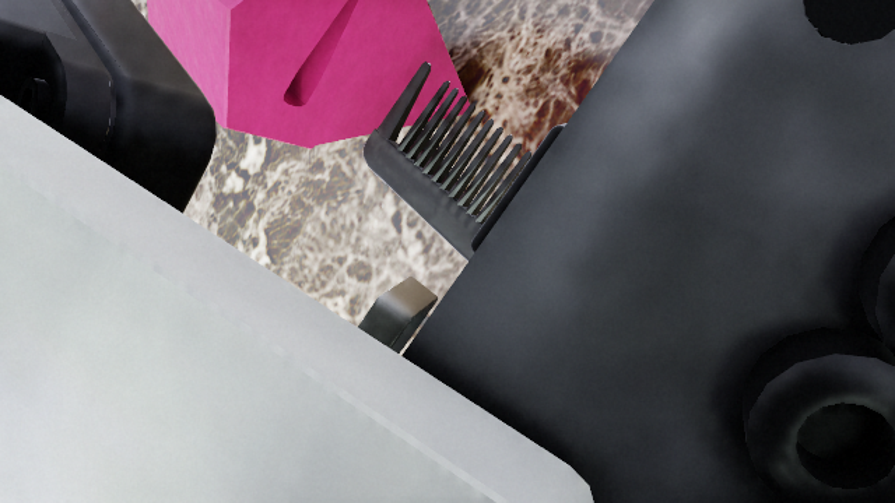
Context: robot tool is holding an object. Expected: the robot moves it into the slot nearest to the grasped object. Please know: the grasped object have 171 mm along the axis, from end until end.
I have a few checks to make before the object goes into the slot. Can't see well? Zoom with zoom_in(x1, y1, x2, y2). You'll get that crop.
zoom_in(220, 0, 560, 340)
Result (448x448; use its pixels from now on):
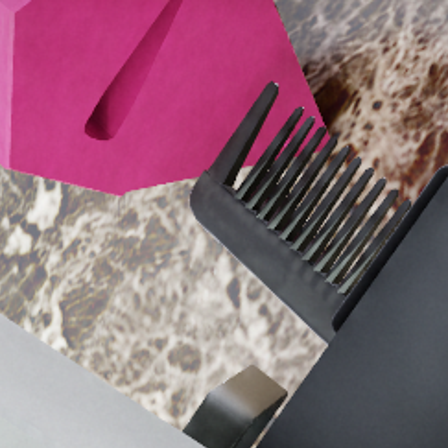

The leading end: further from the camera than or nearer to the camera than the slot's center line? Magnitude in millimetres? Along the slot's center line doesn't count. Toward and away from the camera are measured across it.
4.5 mm further

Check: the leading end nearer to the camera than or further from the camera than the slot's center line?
further
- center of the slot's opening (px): (138, 65)
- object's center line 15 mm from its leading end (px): (289, 197)
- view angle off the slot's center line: 48.3 degrees
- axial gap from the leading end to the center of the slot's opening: 21.0 mm
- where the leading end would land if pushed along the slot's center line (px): (151, 78)
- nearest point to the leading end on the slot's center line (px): (216, 132)
